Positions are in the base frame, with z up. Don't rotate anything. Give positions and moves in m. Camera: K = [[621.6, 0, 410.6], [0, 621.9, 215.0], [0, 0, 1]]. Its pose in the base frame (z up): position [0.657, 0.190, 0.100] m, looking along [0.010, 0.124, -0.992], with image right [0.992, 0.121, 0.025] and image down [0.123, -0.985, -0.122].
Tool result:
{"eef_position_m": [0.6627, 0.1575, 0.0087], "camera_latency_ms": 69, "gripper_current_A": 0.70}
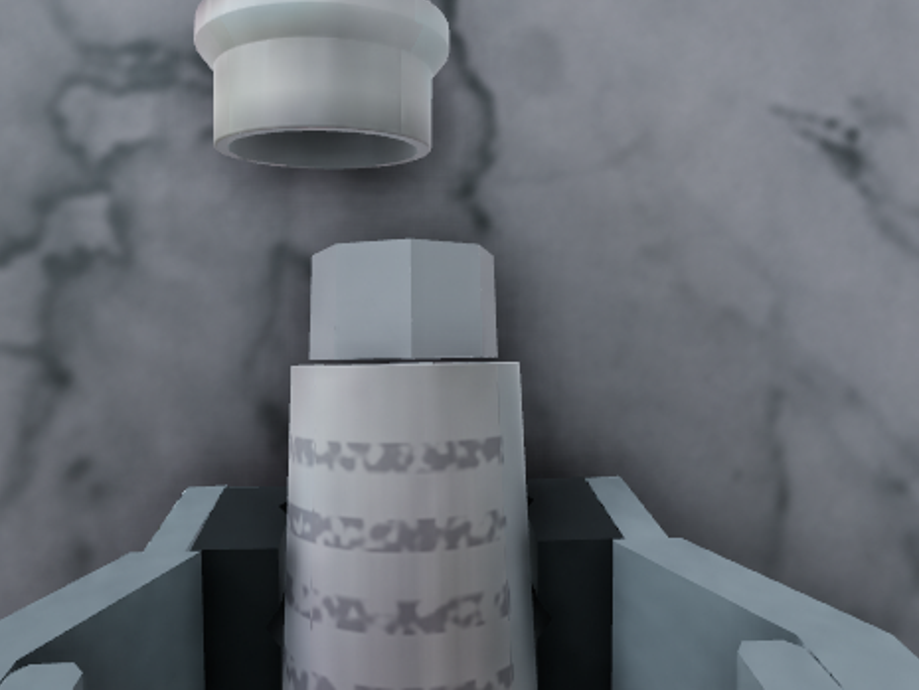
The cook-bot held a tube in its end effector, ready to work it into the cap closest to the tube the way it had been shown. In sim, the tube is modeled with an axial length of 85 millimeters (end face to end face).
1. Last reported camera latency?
69 ms
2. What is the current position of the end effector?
[0.6627, 0.1575, 0.0087]
